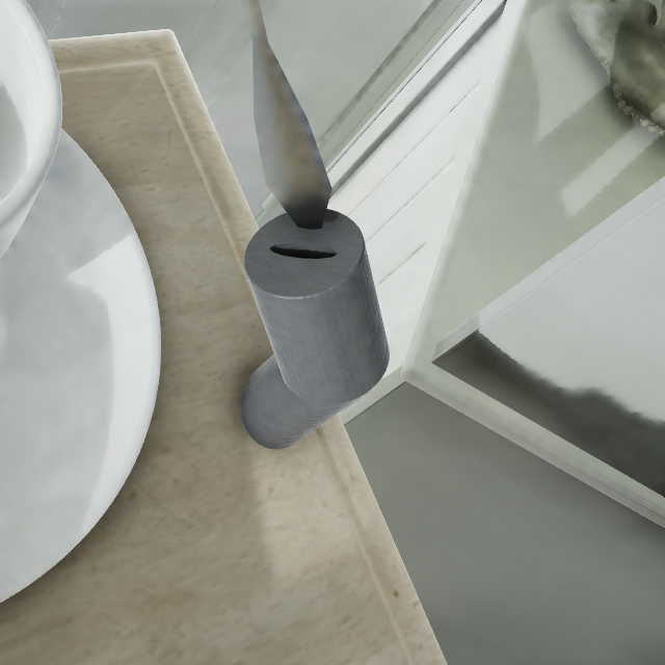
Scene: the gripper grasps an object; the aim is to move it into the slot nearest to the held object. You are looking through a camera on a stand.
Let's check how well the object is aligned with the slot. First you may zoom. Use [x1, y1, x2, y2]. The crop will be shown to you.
[180, 20, 460, 300]
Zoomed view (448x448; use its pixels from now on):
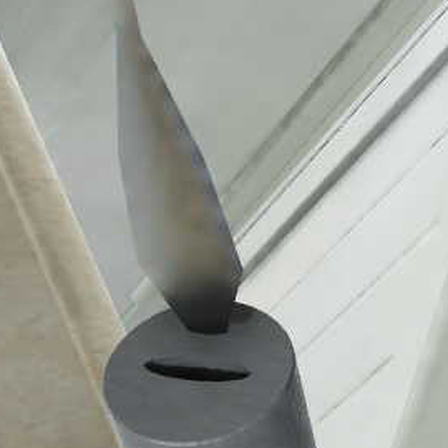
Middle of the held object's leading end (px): (206, 331)
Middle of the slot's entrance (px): (197, 369)
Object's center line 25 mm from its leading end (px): (178, 223)
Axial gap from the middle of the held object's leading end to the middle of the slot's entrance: 3.3 mm
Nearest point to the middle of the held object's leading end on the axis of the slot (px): (193, 356)
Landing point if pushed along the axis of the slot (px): (210, 344)
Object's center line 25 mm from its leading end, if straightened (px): (176, 223)
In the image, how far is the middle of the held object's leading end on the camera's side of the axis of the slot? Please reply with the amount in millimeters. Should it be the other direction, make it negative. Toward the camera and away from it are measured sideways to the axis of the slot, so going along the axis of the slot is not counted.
-5.0
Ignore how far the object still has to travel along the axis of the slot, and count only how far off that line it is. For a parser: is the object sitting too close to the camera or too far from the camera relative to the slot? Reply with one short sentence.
It is too far from the camera.
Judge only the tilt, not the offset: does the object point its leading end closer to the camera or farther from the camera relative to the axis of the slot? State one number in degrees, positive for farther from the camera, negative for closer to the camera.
0.4
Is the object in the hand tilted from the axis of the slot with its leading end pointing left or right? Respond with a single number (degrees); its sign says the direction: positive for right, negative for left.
-0.6
